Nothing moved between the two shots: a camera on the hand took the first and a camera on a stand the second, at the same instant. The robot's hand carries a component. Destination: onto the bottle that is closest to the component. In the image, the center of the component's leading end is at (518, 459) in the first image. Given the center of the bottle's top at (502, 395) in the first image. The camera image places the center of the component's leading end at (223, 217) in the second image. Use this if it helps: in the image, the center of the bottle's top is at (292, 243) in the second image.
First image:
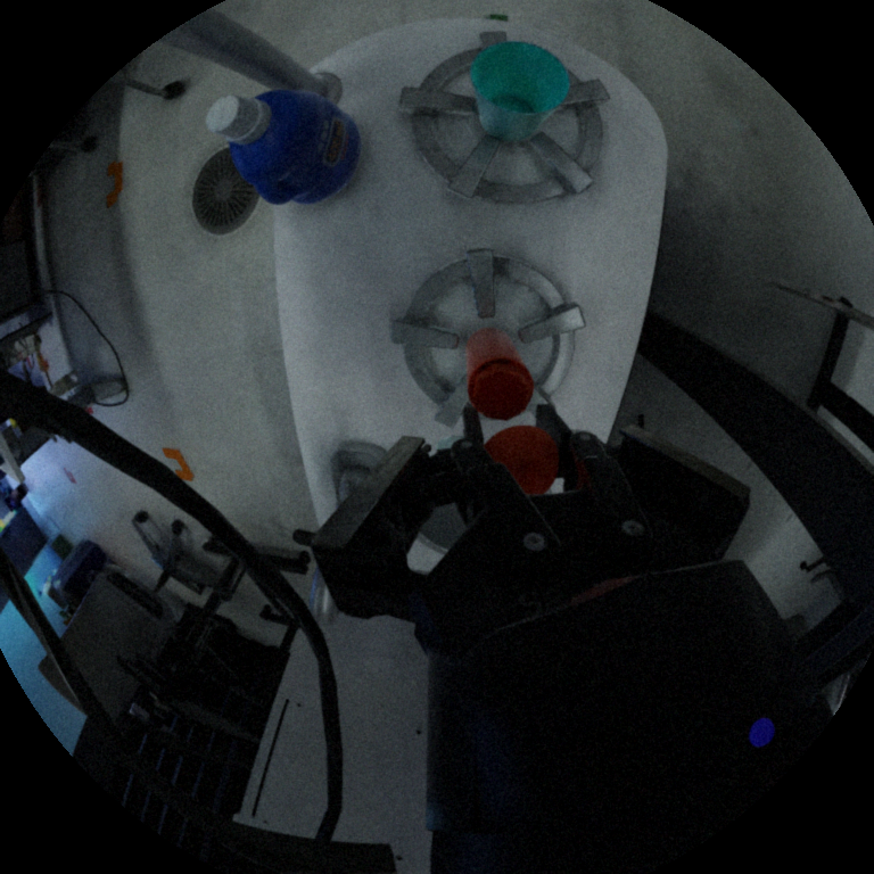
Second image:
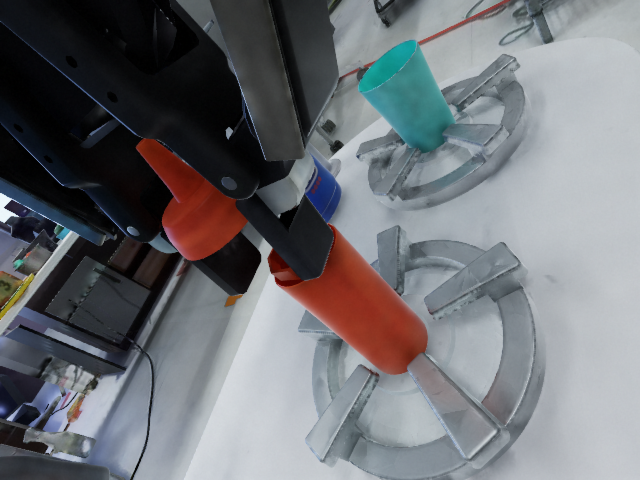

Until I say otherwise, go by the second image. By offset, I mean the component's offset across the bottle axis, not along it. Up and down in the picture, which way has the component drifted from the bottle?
Down
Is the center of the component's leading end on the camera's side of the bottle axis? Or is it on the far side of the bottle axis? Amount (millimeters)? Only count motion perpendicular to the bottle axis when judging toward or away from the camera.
Camera's side, 13.4 mm
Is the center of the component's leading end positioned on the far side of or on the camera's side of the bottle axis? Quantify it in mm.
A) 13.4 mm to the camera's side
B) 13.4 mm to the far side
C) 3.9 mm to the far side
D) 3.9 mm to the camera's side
A
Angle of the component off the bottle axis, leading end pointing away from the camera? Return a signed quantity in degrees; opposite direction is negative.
+5
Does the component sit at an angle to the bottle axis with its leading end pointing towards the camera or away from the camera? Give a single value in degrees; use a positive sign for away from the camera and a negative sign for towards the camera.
+5
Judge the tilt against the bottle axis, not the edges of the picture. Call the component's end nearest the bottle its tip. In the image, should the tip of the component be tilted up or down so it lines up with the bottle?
up
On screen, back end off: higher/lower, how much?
Higher, 3°
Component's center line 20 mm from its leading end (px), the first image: (527, 490)
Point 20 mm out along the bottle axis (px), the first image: (505, 415)
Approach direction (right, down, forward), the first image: [0.10, -0.54, 0.83]
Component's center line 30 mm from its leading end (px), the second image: (145, 151)
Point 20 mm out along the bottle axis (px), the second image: (256, 214)
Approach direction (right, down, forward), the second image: [0.65, 0.56, 0.51]
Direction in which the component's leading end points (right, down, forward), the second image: [0.58, 0.58, 0.57]
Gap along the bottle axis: 33.3 mm
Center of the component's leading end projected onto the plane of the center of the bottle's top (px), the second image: (292, 269)
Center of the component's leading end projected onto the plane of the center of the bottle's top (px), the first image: (511, 421)
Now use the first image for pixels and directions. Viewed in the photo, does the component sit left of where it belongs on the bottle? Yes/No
No
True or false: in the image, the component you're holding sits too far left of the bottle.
False
